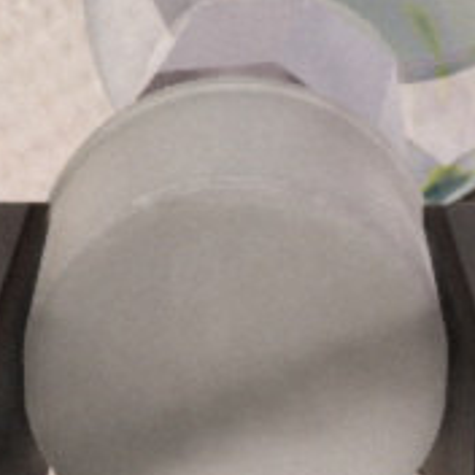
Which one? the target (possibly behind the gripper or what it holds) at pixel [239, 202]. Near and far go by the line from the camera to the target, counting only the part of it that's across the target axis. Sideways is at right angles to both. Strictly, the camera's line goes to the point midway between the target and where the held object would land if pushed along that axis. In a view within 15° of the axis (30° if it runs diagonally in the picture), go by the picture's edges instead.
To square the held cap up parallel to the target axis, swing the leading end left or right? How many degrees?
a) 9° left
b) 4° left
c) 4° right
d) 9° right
d
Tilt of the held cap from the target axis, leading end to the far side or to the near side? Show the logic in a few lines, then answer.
Leading end at (236, 264)
20 mm back along its center line: (236, 374)
If it were straight, that would be at (187, 387)
The difference has a component of 27.7 px to the near side
At about 11.32 px/mm, that's 27.7 / 11.32 = 2.4 mm
Its back end leans asin(2.4 / 20) = 7° that way, so its leading end points to the far side
Final answer: Far side
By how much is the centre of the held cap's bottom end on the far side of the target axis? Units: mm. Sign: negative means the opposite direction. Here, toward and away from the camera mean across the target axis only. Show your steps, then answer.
Leading end at (236, 264), target at (239, 202)
Gap along the axis ≈ 4.8 mm
Pushed straight on, it lands at (246, 239)
Its miss has a component of 31.6 px to the far side
Scale that way ≈ 10.11 px/mm
Offset = 31.6 / 10.11 = 3.1 mm
Final answer: 3.1
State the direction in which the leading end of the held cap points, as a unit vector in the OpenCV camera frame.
[-0.02, -0.30, 0.95]
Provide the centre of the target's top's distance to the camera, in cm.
16.0 cm
